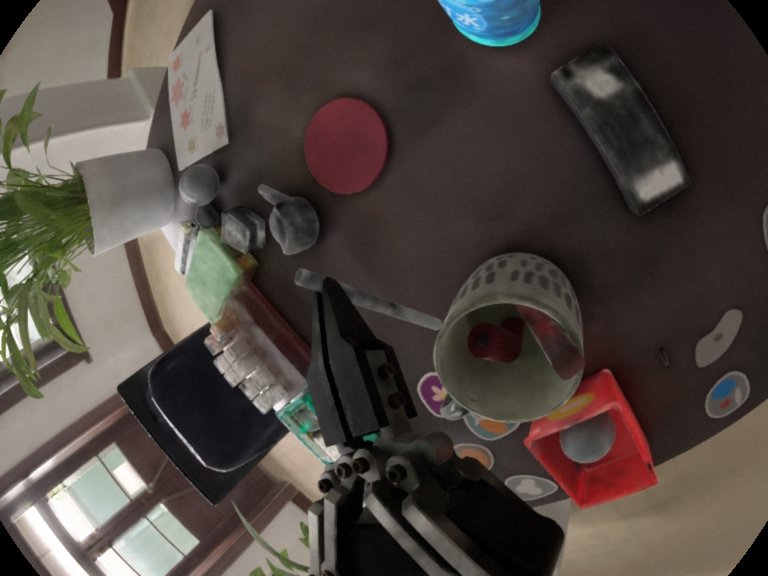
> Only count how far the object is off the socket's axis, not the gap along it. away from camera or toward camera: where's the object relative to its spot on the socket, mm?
away from camera, 9.6 mm

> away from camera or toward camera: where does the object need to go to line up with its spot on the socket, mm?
toward camera, 9.6 mm
